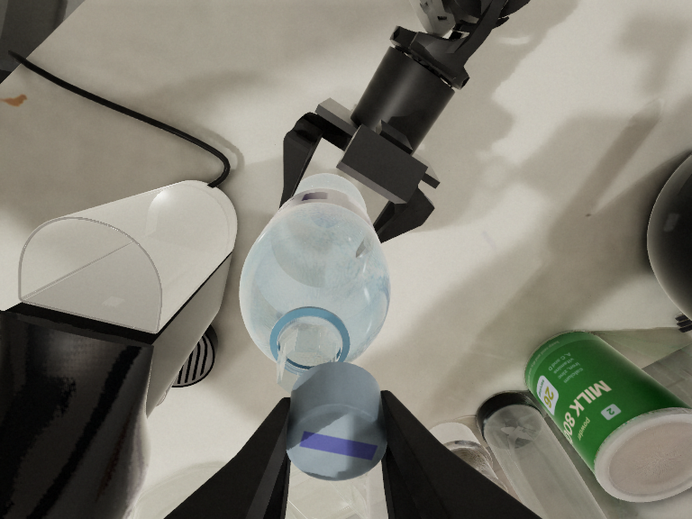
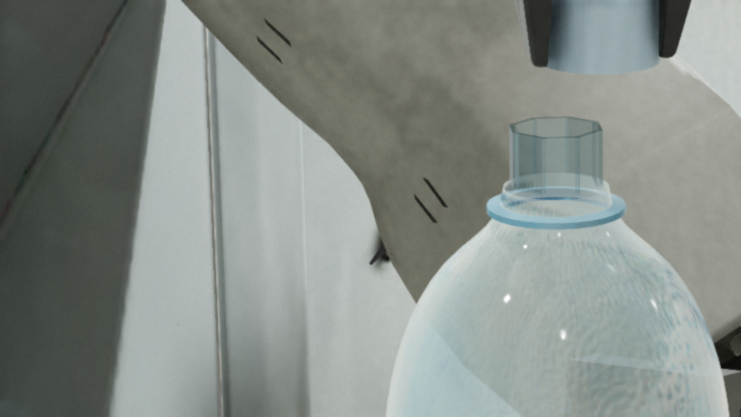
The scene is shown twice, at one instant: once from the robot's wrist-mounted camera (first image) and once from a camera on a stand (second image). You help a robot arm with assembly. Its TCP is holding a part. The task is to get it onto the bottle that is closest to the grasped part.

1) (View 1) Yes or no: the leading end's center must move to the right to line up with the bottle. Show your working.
Leading end at (336, 399), bottle at (306, 374)
Gap along the axis ≈ 15.2 mm
Pushed straight on, it lands at (336, 368)
Its miss has a component of 29.2 px to the right
Scale that way ≈ 2.8 px/mm
Offset = 29.2 / 2.8 = 10.4 mm
So: No

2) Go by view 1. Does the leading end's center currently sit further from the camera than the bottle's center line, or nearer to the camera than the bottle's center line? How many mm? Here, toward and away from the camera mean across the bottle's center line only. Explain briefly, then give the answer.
View 1: leading end at (336, 399), bottle at (306, 374)
View 2: leading end at (598, 60), bottle at (555, 127)
Let g be the gap along the axis, d the offset away from view 1's camera, and s the offset to the right in view 1
s ≈ 10.4 mm
In view 1 it looks 6.6 mm out along the axis: 0.63 g + 0.78 d - 0.05 s = 6.6
In view 2 it looks 15.6 mm out along the axis: 0.97 g - 0.24 d + 0.02 s = 15.6
Solving: g = 15.1 mm, d = -3.1 mm
So: 3.1 mm nearer

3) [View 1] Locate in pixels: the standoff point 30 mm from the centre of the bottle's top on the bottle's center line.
(297, 445)

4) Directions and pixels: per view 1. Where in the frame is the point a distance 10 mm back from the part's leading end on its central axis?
(336, 424)

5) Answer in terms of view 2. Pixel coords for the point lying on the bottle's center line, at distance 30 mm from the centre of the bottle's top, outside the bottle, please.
(555, 1)

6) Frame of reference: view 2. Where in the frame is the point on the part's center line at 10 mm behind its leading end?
(599, 18)

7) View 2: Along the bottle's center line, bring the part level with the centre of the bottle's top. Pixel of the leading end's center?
(598, 123)
